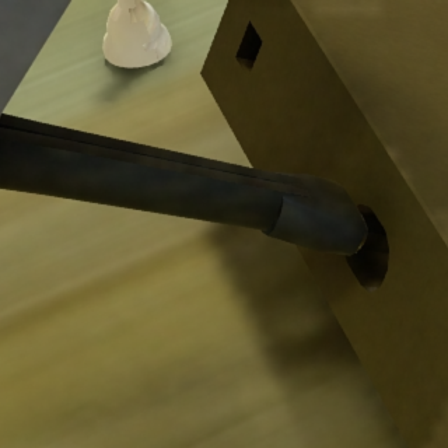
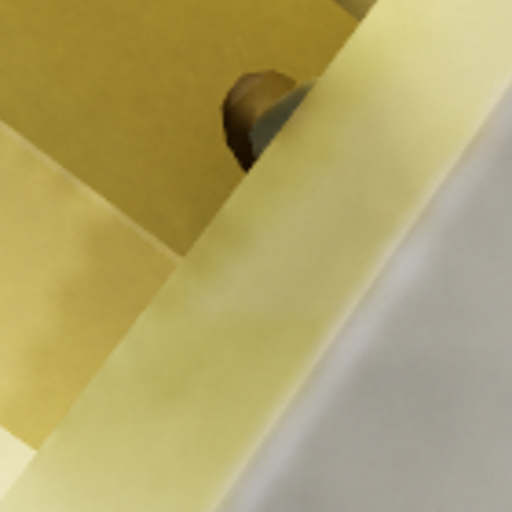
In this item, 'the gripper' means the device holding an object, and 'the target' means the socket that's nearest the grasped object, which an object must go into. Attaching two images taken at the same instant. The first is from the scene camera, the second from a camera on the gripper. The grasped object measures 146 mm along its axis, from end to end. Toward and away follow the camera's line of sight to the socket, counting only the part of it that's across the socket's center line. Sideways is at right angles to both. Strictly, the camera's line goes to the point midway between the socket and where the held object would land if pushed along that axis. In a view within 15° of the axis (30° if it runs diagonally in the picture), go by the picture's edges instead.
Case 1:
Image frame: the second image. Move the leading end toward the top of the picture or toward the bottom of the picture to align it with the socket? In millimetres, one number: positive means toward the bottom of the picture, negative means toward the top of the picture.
-2

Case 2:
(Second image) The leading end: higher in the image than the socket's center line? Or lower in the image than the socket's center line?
lower

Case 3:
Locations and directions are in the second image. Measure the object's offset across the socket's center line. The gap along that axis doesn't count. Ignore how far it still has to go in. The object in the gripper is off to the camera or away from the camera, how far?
To the camera, 3 mm.

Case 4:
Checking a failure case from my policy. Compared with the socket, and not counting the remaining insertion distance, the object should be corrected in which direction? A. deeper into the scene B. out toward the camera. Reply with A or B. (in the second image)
A
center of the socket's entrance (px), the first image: (365, 246)
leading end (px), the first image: (353, 219)
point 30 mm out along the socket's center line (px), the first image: (162, 215)
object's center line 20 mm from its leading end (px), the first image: (219, 195)
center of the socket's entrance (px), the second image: (314, 159)
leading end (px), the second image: (326, 187)
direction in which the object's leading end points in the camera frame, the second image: [-0.52, 0.39, 0.76]
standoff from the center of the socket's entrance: 3 mm
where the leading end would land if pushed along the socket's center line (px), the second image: (306, 202)
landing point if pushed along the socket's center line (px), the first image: (371, 222)
